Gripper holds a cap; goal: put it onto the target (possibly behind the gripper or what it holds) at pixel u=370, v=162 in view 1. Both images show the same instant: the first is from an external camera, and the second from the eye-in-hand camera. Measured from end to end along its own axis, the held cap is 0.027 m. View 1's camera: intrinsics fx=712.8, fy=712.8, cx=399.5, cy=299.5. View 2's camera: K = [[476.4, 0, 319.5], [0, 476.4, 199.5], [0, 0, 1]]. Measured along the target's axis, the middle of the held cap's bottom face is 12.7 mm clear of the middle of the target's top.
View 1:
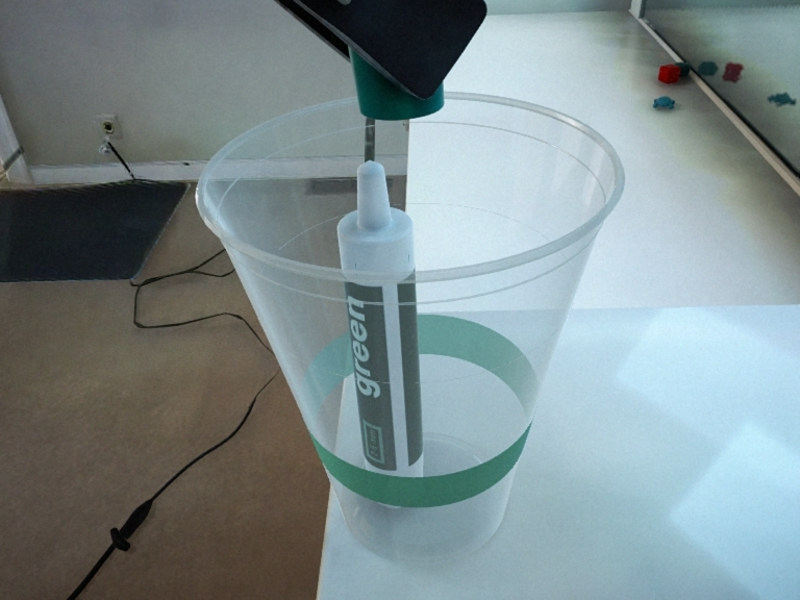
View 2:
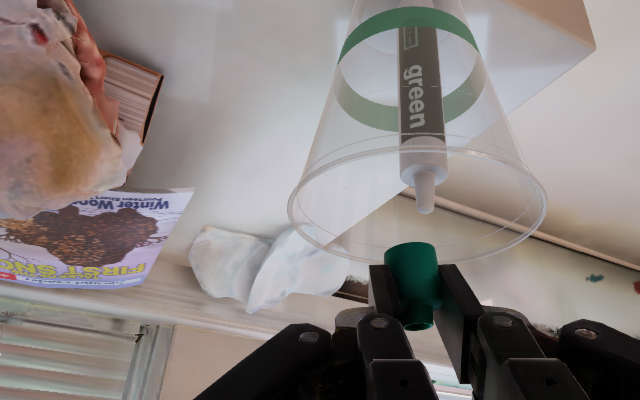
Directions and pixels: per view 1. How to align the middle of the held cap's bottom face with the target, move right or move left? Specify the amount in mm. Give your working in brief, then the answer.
Leading end at (401, 109), target at (370, 162)
Gap along the axis ≈ 12.7 mm
Pushed straight on, it lands at (404, 165)
Its miss has a component of 34.4 px right
Scale that way ≈ 4.5 px/mm
Offset = 34.4 / 4.5 = 7.6 mm
Answer: Left, 7.6 mm
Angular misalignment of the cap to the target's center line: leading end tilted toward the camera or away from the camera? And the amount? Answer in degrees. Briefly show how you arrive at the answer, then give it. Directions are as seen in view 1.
Leading end at (401, 109)
10 mm back along its center line: (396, 60)
If it were straight, that would be at (399, 61)
The difference has a component of 0.8 px away from the camera
At about 1.49 px/mm, that's 0.8 / 1.49 = 0.5 mm
Its tail end leans asin(0.5 / 10) = 3° that way, so its leading end points toward the camera
Answer: Toward, 3 deg
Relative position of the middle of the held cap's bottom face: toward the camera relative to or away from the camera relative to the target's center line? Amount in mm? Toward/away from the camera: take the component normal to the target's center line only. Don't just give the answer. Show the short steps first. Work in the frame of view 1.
View 1: leading end at (401, 109), target at (370, 162)
View 2: leading end at (409, 251), target at (425, 212)
Let g be the gap along the axis, d the offset away from view 1's camera, and s the offset to the right in view 1
s ≈ 7.6 mm
In view 1 it looks 10.5 mm out along the axis: 0.91 g + 0.41 d - 0.01 s = 10.5
In view 2 it looks -6.5 mm across the axis (right is positive): 0.82 d - 0.57 s = -6.5
Solving: g = 12.8 mm, d = -2.6 mm
Answer: Toward, 2.6 mm
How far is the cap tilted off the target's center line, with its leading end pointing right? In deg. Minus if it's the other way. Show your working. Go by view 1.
Leading end at (401, 109)
10 mm back along its center line: (396, 60)
If it were straight, that would be at (399, 61)
The difference has a component of 3.0 px left
At about 4.94 px/mm, that's 3.0 / 4.94 = 0.6 mm
Its tail end leans asin(0.6 / 10) = 3° that way, so its leading end points right
Answer: +3
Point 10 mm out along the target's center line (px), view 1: (366, 119)
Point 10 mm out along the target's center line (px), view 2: (426, 238)
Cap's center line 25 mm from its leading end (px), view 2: (416, 320)
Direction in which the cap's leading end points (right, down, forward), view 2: [0.00, -0.86, 0.52]
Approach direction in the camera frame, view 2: [0.07, -0.87, 0.48]
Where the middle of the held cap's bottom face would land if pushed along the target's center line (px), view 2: (408, 219)
